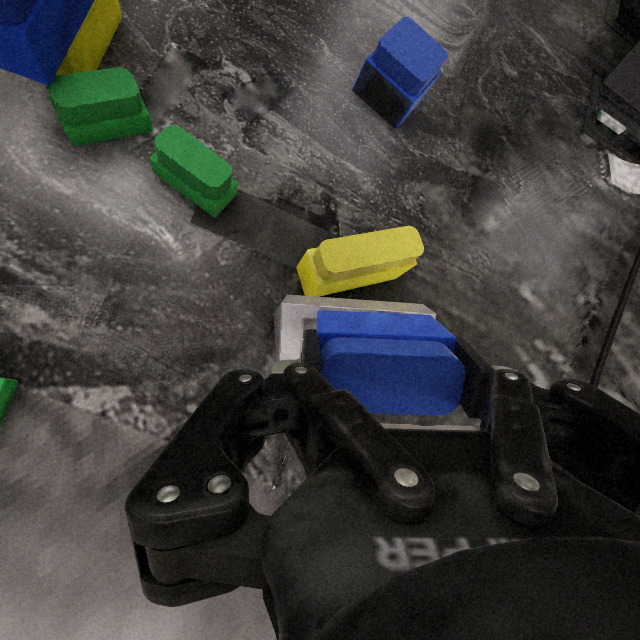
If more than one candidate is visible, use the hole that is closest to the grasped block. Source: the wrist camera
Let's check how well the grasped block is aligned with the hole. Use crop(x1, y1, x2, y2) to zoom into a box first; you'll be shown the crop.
crop(260, 220, 500, 460)
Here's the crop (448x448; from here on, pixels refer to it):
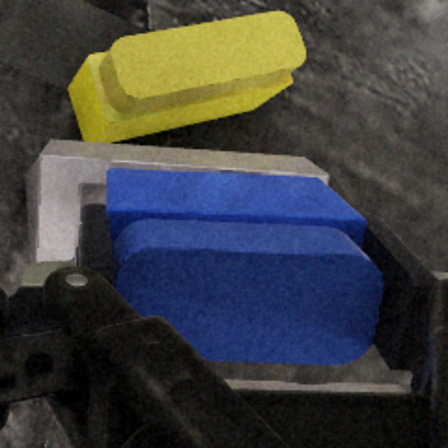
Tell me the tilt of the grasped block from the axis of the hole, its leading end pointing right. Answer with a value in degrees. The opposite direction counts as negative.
-1
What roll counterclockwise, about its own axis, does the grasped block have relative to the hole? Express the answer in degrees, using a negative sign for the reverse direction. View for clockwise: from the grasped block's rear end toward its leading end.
1
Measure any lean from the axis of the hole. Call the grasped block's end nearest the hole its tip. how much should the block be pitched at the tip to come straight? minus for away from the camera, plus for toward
-4°
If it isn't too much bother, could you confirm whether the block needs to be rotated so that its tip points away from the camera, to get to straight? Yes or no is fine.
Yes
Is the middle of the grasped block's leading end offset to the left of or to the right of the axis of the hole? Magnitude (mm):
Right, 12.3 mm
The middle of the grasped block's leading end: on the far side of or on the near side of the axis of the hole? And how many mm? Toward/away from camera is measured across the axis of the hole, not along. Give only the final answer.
Near side, 7.8 mm
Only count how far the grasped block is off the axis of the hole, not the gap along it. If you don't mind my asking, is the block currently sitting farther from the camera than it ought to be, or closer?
closer
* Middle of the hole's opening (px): [172, 238]
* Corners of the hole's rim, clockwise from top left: [78, 182], [276, 196], [264, 292], [72, 278]
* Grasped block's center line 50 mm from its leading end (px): [242, 296]
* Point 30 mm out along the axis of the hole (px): [179, 269]
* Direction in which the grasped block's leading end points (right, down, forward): [-0.01, -0.28, 0.96]
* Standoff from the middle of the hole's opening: 20.1 mm
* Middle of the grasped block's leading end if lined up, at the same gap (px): [177, 258]
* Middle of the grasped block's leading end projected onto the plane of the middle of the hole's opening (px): [202, 205]
